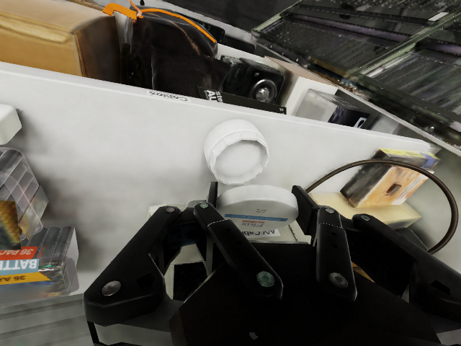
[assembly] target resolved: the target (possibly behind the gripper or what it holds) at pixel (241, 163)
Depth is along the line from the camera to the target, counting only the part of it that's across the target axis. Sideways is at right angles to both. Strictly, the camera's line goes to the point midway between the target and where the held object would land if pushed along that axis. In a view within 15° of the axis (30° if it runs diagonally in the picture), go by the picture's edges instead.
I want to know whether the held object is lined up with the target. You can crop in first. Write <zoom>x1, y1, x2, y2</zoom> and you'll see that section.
<zoom>170, 100, 310, 240</zoom>
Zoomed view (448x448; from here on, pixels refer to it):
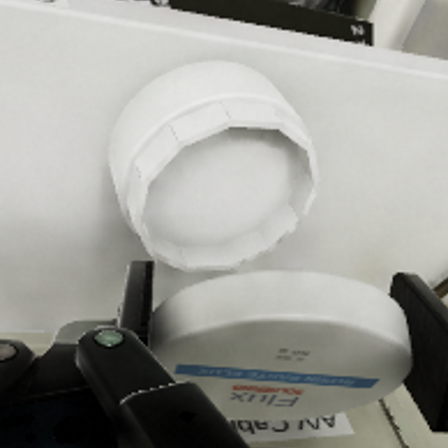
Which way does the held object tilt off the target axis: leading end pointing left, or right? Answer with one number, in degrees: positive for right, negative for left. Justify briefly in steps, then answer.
Leading end at (272, 332)
10 mm back along its center line: (275, 370)
If it were straight, that would be at (288, 364)
The difference has a component of 14.2 px left
At about 4.16 px/mm, that's 14.2 / 4.16 = 3.4 mm
Its rear end leans asin(3.4 / 10) = 20° that way, so its leading end points right
Answer: +20
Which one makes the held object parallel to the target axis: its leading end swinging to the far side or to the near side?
Far side
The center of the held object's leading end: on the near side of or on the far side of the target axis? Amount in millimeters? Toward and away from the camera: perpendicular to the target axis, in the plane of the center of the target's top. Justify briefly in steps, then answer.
Leading end at (272, 332), target at (230, 203)
Gap along the axis ≈ 43.1 mm
Pushed straight on, it lands at (219, 220)
Its miss has a component of 10.8 px to the far side
Scale that way ≈ 2.37 px/mm
Offset = 10.8 / 2.37 = 4.6 mm
Answer: 4.6 mm to the far side
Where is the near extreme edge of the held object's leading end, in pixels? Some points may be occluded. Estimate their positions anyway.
(234, 270)
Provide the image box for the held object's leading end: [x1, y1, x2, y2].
[144, 266, 404, 379]
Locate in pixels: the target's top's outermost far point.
(256, 259)
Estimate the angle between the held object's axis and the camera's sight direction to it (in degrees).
65
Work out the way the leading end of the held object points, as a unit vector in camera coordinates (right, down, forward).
[0.01, -0.82, 0.57]
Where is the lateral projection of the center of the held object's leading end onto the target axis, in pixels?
(286, 314)
